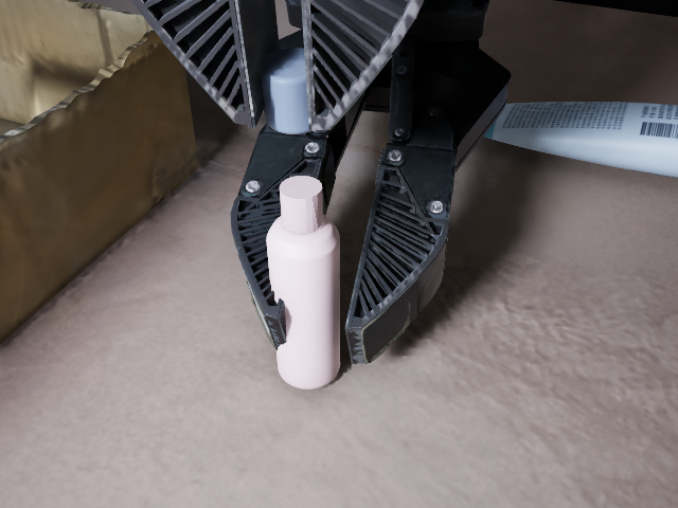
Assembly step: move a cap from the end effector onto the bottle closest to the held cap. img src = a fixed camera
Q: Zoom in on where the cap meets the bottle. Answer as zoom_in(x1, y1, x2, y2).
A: zoom_in(200, 0, 420, 220)
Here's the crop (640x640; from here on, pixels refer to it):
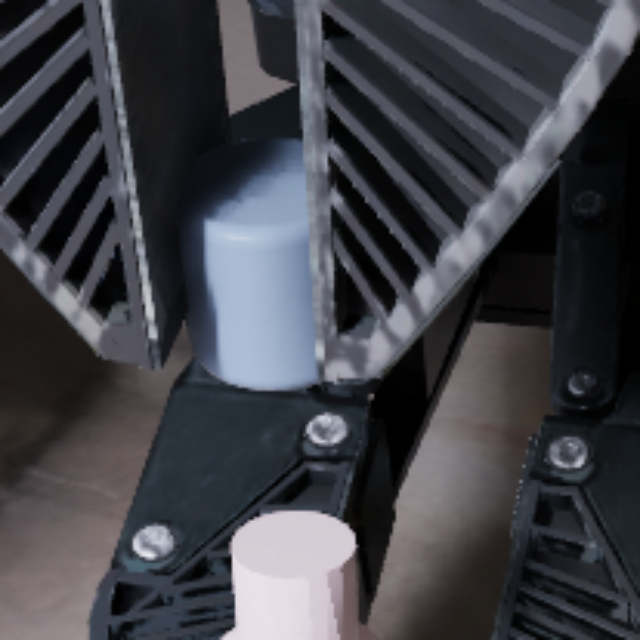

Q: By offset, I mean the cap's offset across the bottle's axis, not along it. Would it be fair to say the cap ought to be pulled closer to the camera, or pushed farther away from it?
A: pushed

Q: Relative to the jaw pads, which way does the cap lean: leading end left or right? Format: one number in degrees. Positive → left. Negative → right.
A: 0

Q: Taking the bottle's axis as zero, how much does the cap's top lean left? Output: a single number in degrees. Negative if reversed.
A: 3

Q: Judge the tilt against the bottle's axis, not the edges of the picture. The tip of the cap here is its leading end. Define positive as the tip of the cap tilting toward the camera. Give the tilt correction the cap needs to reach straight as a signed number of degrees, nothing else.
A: 8
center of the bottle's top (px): (293, 543)
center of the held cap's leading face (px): (281, 341)
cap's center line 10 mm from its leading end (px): (271, 237)
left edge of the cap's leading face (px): (190, 347)
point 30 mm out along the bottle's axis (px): (280, 235)
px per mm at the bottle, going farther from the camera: 5.9
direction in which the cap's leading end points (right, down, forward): [0.04, 0.69, 0.73]
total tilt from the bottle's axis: 9°
